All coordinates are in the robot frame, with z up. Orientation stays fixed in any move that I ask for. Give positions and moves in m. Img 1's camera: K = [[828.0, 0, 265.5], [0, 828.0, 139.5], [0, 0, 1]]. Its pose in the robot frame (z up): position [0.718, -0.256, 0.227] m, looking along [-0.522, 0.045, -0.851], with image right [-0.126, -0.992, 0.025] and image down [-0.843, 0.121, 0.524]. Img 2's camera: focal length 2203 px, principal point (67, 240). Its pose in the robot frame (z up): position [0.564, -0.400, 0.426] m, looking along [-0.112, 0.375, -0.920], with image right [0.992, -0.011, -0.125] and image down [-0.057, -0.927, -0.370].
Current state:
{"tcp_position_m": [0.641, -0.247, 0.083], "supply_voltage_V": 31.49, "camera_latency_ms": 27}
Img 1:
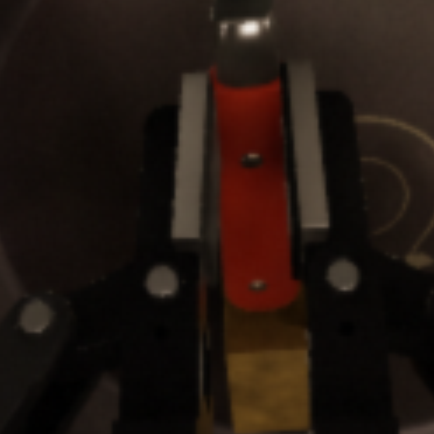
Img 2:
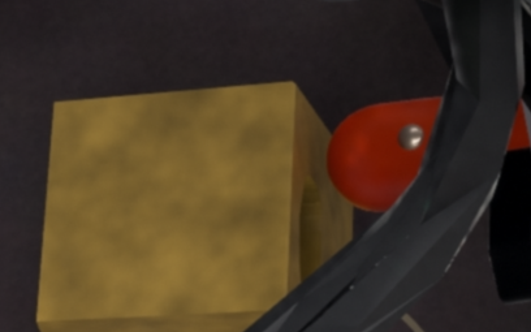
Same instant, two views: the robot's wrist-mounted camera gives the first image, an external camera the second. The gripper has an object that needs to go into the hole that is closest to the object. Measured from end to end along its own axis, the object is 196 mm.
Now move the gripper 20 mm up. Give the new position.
[0.641, -0.247, 0.103]
